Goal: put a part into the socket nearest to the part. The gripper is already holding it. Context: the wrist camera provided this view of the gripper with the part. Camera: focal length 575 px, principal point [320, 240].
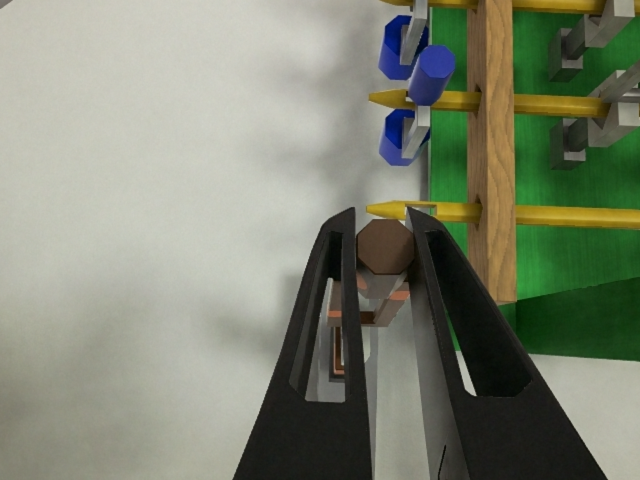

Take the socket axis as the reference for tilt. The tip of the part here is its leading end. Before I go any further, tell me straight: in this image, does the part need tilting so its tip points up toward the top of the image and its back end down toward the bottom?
Yes
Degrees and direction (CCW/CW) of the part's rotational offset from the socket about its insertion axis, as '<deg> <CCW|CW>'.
2 CCW
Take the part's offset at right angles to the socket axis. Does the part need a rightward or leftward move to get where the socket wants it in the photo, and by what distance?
Rightward, 1.5 mm
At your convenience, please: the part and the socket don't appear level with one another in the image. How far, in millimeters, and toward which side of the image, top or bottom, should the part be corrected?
Toward the bottom, 1.6 mm
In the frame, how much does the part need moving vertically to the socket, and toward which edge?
1.6 mm, toward the bottom edge
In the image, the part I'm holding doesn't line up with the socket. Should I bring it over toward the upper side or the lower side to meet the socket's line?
lower
